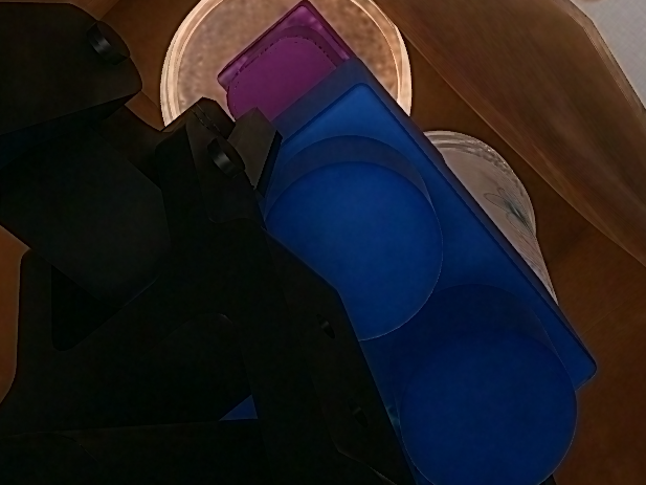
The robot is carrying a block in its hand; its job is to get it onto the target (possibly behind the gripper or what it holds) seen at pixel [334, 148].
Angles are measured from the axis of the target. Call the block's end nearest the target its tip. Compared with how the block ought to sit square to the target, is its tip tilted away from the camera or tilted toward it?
Away from the camera
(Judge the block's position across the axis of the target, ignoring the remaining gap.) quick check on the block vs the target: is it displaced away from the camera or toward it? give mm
away from the camera, 15.2 mm
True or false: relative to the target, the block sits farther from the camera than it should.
True
